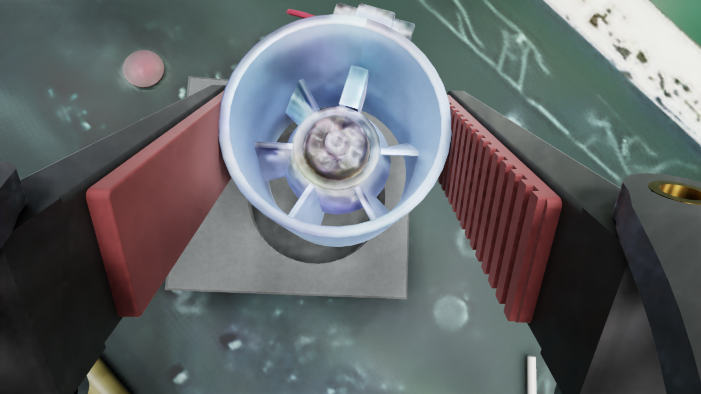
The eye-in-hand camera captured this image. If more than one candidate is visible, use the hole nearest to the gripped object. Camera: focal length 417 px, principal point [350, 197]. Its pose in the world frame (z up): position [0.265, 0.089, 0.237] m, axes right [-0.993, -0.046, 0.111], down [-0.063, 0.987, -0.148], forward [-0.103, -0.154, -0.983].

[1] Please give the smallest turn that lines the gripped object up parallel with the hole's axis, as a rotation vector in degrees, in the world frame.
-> [-1, -5, 0]
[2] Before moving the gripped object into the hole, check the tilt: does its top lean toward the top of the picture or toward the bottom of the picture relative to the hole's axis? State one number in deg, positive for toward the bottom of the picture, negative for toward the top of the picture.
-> -1
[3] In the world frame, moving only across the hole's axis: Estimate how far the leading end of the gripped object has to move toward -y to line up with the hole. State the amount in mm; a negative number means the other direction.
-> -4.2
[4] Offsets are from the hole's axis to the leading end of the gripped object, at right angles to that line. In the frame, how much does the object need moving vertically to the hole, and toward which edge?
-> 3.9 mm, toward the bottom edge
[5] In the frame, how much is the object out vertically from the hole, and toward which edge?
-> 3.9 mm, toward the top edge
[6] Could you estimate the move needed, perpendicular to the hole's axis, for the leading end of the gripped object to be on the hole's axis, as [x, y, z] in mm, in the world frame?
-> [6.2, 4.2, 0.0]
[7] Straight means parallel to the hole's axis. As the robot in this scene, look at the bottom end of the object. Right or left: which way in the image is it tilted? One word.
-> right
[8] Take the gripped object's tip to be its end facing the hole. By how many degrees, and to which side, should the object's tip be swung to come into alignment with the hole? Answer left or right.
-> 5 degrees, left
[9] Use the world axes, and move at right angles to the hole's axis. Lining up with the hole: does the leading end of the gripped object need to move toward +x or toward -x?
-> +x
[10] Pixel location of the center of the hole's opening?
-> [317, 194]
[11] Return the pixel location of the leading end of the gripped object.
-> [337, 171]
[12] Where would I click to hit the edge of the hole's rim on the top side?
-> [318, 127]
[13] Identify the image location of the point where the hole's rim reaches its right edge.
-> [385, 195]
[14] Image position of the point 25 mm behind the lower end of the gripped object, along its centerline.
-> [336, 153]
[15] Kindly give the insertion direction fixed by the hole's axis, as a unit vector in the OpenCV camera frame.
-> [-0.11, 0.15, 0.98]
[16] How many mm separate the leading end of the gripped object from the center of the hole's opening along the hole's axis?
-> Unclear from nearly end-on: probably 18 to 38 mm. A look from the side would settle it.
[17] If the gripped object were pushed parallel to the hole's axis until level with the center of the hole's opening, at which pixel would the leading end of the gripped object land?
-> [332, 185]
